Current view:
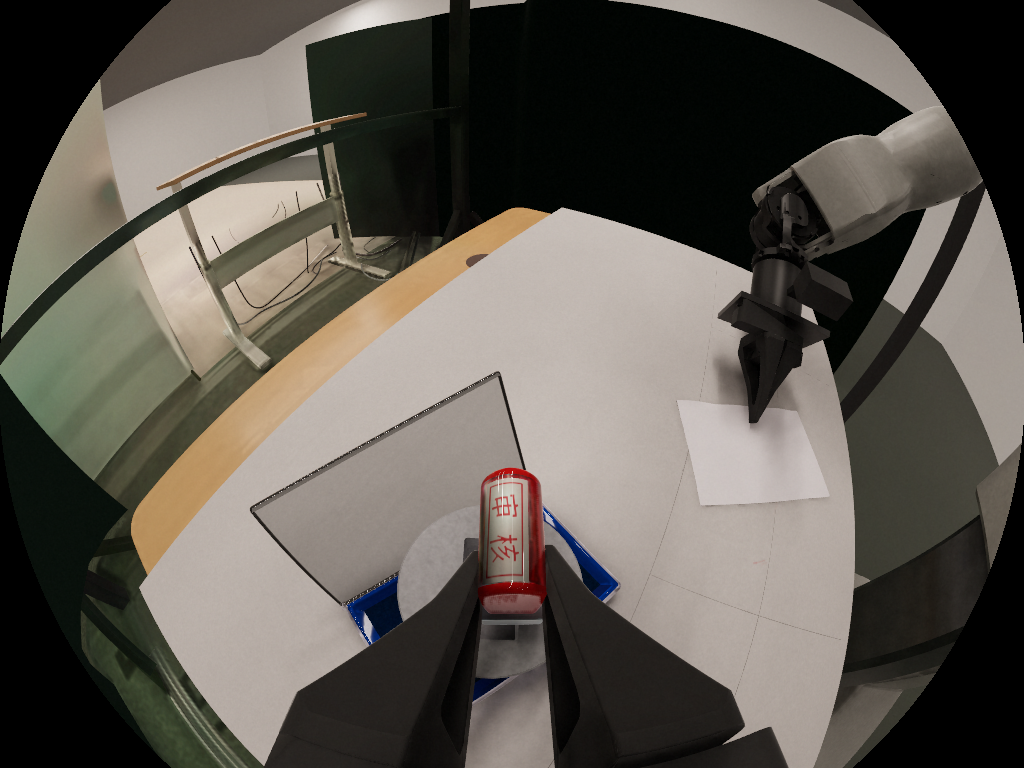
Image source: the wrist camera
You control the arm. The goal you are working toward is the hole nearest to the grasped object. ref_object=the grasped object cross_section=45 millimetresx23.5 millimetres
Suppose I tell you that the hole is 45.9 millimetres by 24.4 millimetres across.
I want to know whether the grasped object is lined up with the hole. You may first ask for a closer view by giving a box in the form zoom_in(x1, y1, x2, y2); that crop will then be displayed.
zoom_in(440, 460, 660, 680)
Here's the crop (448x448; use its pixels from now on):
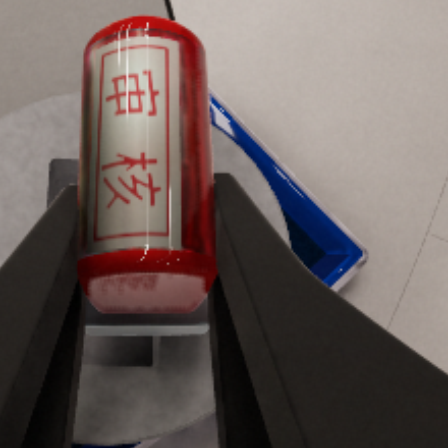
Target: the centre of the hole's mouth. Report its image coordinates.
(101, 260)
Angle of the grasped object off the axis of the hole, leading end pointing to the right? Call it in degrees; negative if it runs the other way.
2
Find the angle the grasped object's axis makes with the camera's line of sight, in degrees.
14 deg
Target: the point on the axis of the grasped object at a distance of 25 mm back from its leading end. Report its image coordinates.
(145, 193)
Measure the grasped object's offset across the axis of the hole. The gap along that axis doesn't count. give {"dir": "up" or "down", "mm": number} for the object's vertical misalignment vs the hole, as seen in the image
{"dir": "up", "mm": 5.6}
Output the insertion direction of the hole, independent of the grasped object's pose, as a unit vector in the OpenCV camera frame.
[-0.04, 0.68, 0.73]
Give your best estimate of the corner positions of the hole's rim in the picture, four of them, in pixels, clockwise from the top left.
(50, 157), (160, 162), (159, 366), (36, 361)
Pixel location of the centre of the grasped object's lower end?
(145, 228)
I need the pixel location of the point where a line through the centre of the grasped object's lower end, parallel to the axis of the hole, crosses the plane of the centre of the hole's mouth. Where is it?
(143, 236)
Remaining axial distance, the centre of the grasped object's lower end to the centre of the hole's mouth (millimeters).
Can't tell exactly from nearly end-on: about 0 to 12 mm. A look from the side would settle it.
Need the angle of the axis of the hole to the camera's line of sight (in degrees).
10 deg
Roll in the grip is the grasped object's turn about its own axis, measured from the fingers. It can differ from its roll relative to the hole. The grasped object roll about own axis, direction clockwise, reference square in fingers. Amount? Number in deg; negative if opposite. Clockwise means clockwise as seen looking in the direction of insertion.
-1
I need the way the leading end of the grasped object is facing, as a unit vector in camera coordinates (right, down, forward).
[-0.01, 0.71, 0.71]
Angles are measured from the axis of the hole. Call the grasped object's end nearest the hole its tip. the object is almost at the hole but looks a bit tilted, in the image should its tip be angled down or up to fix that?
its tip should be angled up.
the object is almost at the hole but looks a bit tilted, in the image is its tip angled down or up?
its tip is angled down.
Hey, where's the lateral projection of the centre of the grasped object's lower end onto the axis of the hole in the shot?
(100, 254)
